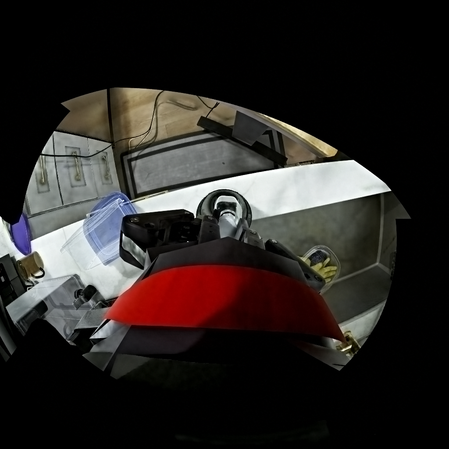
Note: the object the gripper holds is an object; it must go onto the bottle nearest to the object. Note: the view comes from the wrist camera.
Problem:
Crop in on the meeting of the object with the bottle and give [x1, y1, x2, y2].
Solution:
[180, 170, 280, 270]
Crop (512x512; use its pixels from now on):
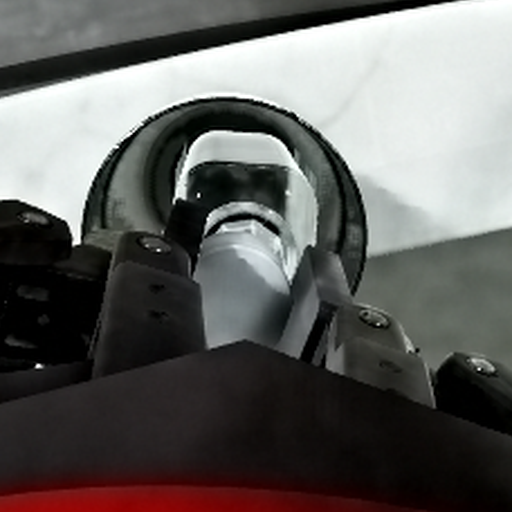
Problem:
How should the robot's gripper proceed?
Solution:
Tilt the object's rear end 2° toward the bottom of the picture, pivoting on its leading end. Shift the object 3 mm to the right and 2 mm toward the top of the picture. Then slide it straight on.
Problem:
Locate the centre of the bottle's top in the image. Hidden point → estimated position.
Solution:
(245, 269)
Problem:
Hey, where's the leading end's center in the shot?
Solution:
(231, 284)
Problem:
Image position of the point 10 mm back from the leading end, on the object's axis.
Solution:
(232, 295)
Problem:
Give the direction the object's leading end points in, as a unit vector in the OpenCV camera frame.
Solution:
[-0.01, -0.21, 0.98]
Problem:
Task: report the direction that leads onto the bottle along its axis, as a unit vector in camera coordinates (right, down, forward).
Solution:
[-0.01, -0.25, 0.97]
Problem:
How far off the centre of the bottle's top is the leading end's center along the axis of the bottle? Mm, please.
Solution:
Hard to tell from nearly end-on: roughly 0 to 6 mm. A look from the side would settle it.
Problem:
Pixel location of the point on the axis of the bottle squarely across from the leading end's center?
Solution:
(245, 273)
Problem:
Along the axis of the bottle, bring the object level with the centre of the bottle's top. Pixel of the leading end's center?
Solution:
(231, 280)
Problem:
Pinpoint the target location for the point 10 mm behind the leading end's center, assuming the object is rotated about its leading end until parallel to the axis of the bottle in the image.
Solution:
(232, 297)
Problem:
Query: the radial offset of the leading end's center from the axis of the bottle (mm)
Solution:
4
